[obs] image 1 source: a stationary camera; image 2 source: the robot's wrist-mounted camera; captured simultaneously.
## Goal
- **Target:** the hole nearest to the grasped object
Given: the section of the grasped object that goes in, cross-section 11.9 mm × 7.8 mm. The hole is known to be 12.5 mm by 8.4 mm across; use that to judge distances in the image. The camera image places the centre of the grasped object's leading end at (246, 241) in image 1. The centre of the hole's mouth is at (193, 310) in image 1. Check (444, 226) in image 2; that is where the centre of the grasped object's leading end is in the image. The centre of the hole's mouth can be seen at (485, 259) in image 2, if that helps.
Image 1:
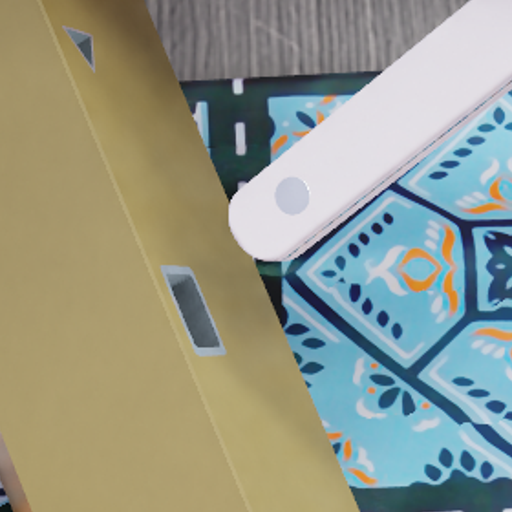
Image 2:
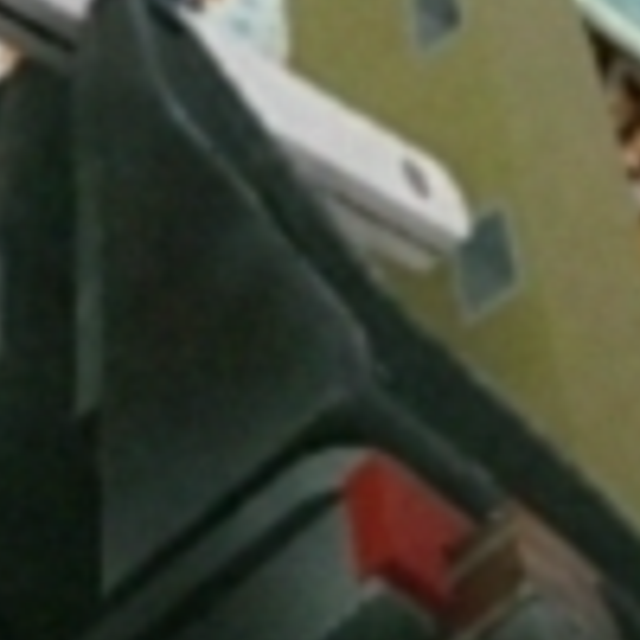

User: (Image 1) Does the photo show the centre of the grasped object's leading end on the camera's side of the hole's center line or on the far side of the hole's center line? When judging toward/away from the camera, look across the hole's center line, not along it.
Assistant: Camera's side
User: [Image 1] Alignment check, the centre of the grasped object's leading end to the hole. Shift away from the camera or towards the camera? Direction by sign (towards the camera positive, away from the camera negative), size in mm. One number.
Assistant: -2.0
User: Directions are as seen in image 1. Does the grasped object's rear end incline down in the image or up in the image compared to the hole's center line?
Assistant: Up
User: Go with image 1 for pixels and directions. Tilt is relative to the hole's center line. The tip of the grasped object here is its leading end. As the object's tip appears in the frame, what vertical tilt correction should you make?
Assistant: Tip tilted up
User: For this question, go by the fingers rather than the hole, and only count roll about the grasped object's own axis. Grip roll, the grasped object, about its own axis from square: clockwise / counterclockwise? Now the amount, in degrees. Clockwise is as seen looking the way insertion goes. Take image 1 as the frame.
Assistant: Clockwise, 4°
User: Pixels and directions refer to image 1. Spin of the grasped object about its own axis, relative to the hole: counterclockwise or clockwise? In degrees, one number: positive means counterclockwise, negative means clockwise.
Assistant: 3
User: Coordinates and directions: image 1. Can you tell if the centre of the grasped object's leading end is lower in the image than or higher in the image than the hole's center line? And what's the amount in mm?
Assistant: Higher, 5.3 mm
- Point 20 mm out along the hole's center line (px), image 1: (300, 253)
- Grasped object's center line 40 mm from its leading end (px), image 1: (456, 73)
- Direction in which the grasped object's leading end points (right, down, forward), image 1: [-0.75, 0.54, 0.37]
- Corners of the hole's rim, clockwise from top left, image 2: (453, 237), (501, 205), (518, 282), (467, 315)
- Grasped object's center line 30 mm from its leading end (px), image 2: (298, 142)
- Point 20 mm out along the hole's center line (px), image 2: (391, 187)
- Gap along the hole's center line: 14.1 mm
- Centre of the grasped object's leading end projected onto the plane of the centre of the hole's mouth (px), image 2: (510, 276)
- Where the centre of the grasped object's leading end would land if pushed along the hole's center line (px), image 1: (171, 282)
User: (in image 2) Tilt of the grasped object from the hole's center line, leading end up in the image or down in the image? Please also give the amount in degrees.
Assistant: Up, 5°
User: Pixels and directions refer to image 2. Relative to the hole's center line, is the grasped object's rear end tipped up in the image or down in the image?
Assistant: Down
